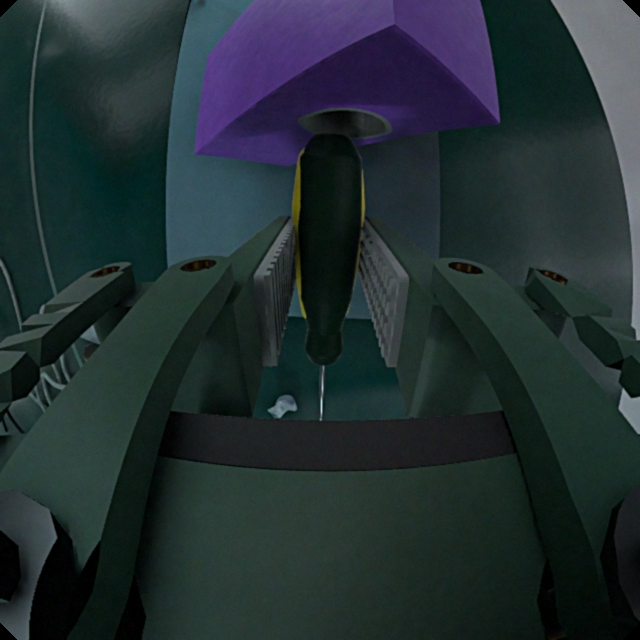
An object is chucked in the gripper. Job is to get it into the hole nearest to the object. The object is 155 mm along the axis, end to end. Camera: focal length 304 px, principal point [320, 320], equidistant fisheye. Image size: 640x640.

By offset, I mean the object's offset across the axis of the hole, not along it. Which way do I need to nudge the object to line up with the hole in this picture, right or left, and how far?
Right, 5.1 mm
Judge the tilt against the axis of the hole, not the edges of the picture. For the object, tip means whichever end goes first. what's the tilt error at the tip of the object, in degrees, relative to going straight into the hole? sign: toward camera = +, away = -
+9°
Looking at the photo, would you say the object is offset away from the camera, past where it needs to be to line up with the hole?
Yes
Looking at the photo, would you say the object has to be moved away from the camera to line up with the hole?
No
